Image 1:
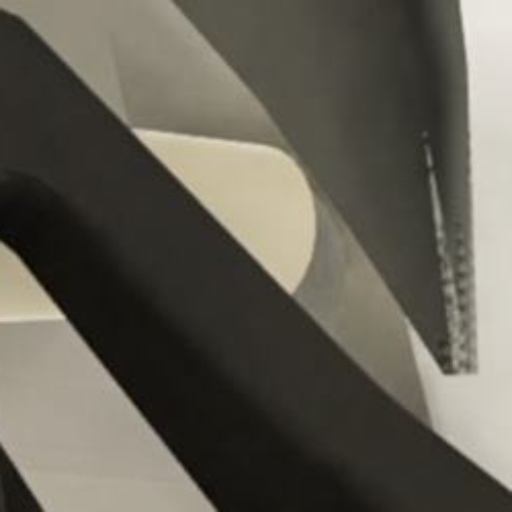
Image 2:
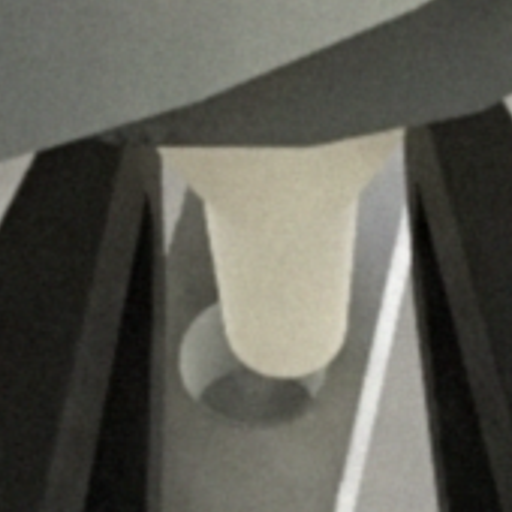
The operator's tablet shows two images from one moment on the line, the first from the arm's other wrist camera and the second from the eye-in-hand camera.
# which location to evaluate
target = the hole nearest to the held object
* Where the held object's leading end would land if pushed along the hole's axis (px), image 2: (285, 339)
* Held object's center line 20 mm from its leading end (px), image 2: (281, 211)
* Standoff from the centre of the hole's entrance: 3.0 mm
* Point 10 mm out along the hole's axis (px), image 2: (251, 312)
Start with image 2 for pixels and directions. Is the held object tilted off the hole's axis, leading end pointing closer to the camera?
Yes
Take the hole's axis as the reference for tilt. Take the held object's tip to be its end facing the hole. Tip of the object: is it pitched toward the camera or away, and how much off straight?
Toward, 4°
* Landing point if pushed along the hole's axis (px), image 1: (287, 227)
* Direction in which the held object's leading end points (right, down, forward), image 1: [0.77, 0.03, 0.63]
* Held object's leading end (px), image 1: (258, 227)
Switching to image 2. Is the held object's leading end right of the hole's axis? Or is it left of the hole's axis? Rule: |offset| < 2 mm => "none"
Right
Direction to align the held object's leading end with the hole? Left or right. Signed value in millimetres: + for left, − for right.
3.3
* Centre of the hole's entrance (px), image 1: (271, 274)
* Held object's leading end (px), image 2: (285, 325)
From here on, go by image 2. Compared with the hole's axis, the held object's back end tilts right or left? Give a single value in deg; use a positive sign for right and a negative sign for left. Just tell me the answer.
-1
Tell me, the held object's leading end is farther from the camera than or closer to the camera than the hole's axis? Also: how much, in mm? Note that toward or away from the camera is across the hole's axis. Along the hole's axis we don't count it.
2.2 mm farther
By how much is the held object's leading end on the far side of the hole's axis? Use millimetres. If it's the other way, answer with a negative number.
2.2
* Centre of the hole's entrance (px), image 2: (253, 358)
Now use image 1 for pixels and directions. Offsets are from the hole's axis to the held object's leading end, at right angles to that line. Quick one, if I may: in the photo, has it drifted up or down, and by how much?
Up, 3.5 mm
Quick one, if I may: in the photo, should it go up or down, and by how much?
Down, 3.5 mm
